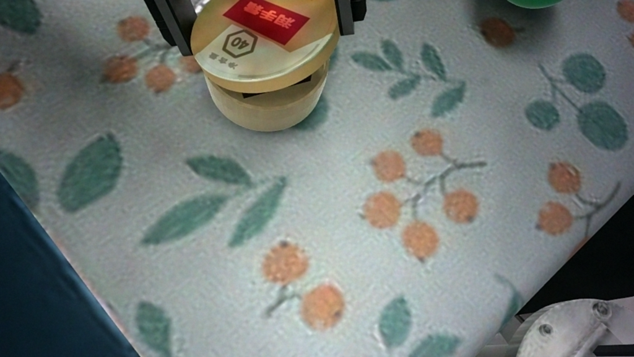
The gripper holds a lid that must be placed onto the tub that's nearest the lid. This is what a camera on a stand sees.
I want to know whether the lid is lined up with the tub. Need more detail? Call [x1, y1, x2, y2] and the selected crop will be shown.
[130, 0, 410, 280]
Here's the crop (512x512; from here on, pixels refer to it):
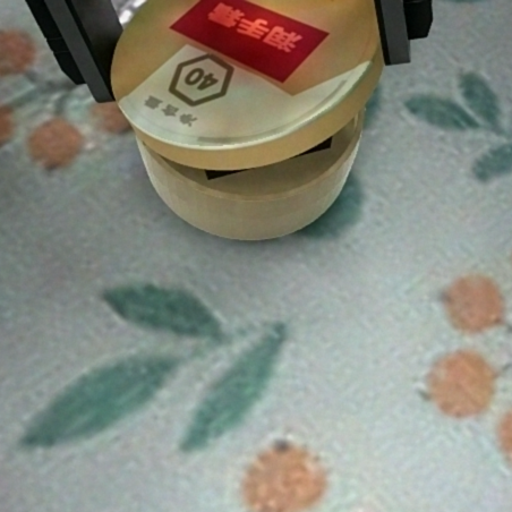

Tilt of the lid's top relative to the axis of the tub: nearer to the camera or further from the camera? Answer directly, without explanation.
further

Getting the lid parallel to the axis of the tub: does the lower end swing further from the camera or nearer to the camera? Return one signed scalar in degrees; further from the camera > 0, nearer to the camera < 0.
+10

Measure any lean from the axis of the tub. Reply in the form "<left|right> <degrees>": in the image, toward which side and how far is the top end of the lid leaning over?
left 17

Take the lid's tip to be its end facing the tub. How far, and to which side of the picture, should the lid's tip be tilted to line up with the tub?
17° to the left

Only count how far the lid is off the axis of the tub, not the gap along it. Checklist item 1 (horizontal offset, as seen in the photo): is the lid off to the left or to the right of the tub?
Right

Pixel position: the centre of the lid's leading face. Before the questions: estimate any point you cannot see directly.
[253, 67]

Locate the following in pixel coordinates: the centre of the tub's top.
[249, 98]

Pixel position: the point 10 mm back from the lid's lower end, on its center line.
[243, 38]

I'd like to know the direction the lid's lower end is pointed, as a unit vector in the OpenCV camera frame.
[0.18, 0.50, 0.85]

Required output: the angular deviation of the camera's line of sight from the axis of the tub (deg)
36°

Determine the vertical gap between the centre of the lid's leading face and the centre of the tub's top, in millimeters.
13.2 mm

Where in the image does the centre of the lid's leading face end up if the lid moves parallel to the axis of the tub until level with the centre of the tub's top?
[252, 96]
